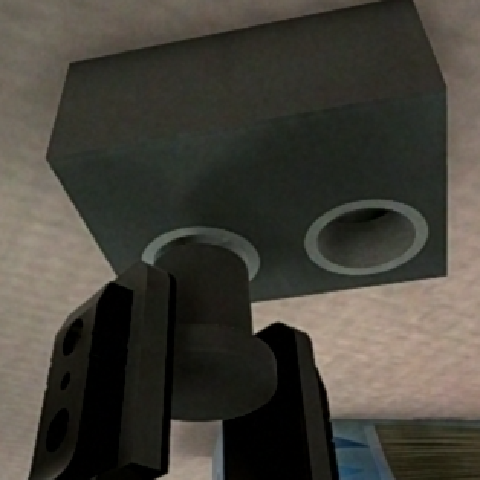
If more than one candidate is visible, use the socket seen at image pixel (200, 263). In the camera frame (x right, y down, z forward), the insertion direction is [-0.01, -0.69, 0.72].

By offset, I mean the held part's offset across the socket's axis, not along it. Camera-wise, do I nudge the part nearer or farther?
farther
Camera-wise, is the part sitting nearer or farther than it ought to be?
nearer
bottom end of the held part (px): (200, 269)
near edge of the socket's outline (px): (201, 234)
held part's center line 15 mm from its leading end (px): (199, 330)
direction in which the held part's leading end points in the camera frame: [-0.01, -0.69, 0.72]
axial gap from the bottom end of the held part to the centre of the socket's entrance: 12 mm
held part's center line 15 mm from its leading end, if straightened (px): (198, 330)
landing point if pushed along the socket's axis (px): (200, 224)
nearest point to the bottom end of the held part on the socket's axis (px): (199, 307)
